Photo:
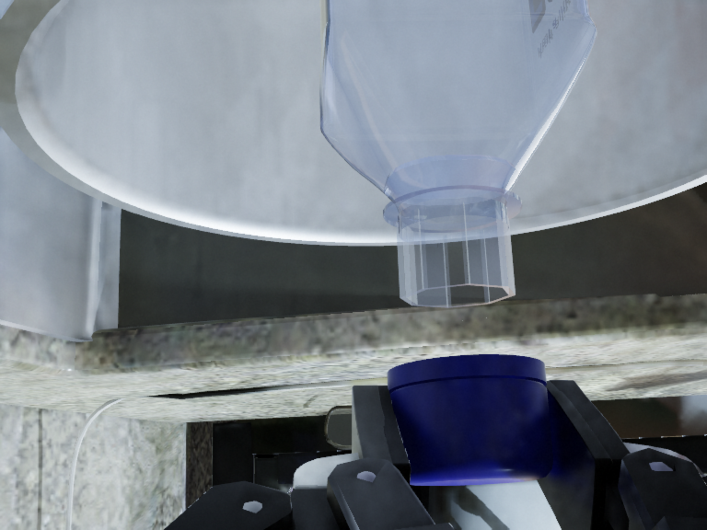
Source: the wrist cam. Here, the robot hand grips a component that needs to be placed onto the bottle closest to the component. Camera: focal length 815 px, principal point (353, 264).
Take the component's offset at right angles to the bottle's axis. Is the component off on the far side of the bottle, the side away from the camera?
No
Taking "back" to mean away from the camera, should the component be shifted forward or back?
back
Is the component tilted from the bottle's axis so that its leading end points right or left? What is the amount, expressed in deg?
Left, 0.5 degrees
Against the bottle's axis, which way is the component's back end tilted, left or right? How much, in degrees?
Right, 0.5 degrees
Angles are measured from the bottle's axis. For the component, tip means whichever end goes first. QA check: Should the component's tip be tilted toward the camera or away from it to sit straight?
The tip should be tilted 3.3° toward the camera.
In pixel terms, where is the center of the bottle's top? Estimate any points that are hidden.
(458, 296)
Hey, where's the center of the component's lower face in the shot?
(464, 370)
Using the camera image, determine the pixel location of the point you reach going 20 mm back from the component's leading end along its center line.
(472, 471)
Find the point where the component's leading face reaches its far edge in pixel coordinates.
(465, 382)
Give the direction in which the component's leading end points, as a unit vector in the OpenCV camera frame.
[-0.03, -0.95, 0.31]
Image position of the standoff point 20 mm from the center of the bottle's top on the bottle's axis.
(463, 385)
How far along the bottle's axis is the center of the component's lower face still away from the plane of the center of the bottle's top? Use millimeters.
18.4 mm
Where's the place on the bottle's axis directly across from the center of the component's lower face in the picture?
(463, 378)
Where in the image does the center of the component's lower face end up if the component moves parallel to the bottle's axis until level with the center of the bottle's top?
(459, 281)
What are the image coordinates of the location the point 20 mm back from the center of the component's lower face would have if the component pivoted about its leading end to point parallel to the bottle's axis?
(471, 472)
